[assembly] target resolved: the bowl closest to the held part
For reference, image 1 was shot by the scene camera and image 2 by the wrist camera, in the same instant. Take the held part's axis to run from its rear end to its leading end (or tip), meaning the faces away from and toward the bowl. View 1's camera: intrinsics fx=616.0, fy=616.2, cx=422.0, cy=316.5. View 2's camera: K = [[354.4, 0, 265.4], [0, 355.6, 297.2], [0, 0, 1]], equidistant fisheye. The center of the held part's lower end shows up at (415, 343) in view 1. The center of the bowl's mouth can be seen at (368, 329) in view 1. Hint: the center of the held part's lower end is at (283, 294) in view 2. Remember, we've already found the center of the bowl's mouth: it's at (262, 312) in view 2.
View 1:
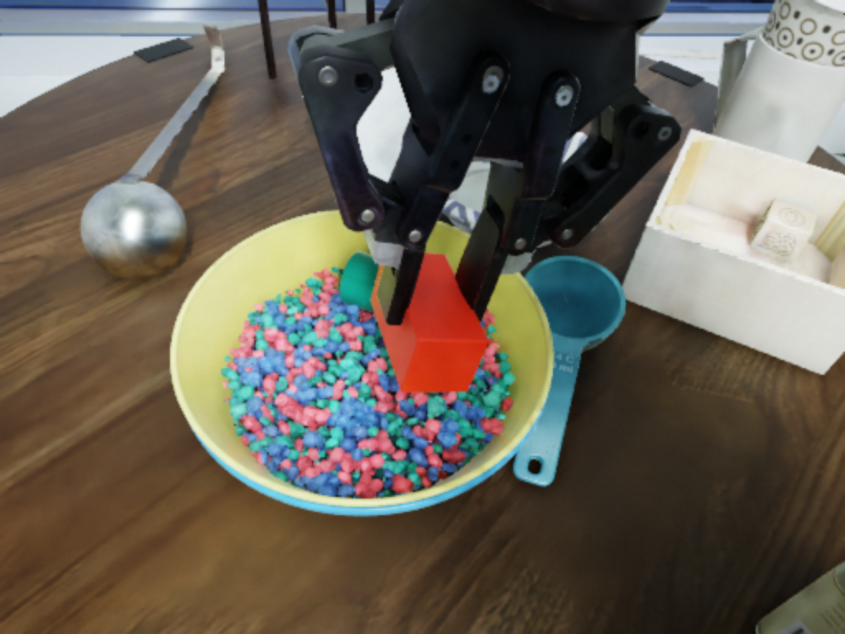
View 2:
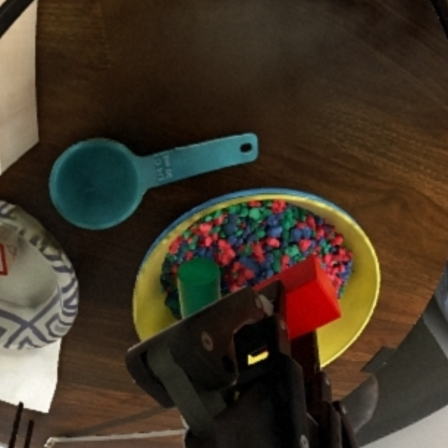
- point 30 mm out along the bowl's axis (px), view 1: (367, 284)
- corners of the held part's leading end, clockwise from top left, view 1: (369, 300), (428, 302), (468, 393), (400, 394)
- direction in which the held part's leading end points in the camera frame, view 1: [-0.25, 0.77, 0.59]
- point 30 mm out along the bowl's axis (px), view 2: (270, 345)
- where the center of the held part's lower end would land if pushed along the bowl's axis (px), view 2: (278, 280)
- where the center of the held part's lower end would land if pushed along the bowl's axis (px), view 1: (414, 363)

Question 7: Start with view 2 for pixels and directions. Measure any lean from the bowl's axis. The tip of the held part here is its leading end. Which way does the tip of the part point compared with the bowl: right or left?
Right

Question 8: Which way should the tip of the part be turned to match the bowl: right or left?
Left

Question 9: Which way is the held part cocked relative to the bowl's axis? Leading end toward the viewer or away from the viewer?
away

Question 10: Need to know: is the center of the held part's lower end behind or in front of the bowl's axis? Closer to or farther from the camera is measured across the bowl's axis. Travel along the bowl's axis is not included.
in front

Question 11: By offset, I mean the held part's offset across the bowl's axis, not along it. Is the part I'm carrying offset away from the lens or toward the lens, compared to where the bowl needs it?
It's offset toward the lens.

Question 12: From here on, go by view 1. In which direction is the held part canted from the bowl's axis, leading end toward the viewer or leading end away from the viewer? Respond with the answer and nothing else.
toward

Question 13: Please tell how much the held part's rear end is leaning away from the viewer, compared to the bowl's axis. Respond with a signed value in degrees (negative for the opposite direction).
10

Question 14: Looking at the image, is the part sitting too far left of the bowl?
No
